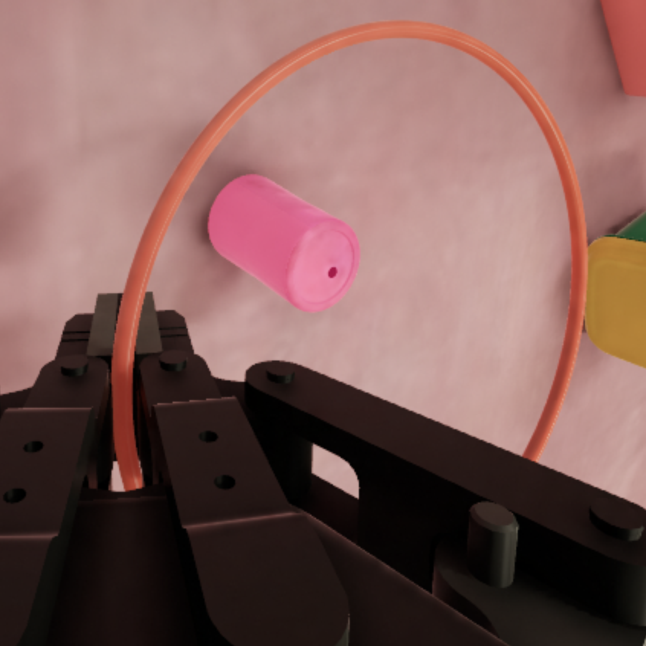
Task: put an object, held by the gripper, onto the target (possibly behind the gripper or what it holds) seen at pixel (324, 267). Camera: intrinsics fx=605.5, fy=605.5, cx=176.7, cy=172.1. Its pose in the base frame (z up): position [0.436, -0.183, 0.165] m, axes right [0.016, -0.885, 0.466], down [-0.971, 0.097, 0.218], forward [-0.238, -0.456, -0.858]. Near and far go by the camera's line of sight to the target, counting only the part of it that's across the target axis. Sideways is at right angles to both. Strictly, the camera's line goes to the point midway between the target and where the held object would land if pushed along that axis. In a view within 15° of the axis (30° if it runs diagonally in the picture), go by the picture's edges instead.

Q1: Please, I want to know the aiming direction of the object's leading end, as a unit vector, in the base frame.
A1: [-0.13, -0.02, -0.99]
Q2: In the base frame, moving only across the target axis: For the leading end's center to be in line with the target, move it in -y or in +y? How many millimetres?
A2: -y, 3 mm
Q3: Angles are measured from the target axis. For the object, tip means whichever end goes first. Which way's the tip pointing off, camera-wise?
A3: Away from the camera.
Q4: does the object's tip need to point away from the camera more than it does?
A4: no
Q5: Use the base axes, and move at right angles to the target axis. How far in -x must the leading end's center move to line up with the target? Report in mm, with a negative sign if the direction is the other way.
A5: -5
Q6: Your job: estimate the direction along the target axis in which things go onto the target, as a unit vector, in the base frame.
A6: [0.00, 0.00, -1.00]
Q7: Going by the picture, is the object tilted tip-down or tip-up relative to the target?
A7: tip-down
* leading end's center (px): (393, 329)
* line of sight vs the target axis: 47 deg
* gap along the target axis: 29 mm
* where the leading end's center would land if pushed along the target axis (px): (314, 284)
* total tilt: 7 deg
